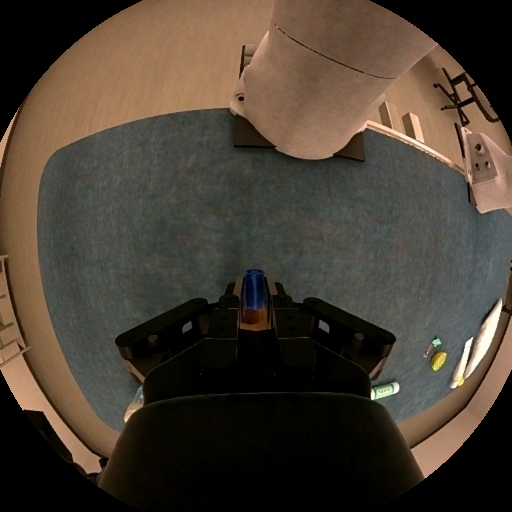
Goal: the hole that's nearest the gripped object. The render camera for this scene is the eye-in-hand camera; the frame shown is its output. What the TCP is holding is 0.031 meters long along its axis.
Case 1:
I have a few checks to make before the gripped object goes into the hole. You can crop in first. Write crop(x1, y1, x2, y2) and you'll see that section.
crop(230, 270, 330, 370)
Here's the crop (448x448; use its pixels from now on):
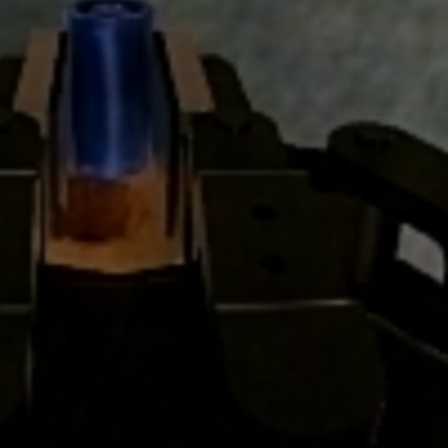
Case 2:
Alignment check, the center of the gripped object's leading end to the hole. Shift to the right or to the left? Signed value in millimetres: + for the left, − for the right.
3
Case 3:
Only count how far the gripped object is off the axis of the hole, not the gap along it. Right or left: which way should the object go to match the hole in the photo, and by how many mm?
Left, 3 mm
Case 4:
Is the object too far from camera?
No
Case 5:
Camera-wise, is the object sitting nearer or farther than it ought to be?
nearer
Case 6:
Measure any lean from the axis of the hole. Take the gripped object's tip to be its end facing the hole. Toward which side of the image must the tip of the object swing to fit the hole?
Left
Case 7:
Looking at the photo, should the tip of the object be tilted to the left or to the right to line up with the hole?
To the left.
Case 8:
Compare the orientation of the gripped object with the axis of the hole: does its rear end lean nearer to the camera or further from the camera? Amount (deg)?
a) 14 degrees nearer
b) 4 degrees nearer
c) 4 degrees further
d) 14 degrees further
d
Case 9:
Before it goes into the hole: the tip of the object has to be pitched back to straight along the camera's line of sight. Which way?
Away from the lens
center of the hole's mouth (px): [90, 207]
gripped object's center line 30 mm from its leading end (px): [109, 12]
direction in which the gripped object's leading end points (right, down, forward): [0.00, 0.98, 0.19]
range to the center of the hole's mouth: 18.0 cm
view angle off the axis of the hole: 47 degrees
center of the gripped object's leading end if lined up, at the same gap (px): [94, 151]
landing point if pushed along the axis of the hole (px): [106, 217]
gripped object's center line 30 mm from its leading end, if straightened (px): [121, 29]
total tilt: 15 degrees
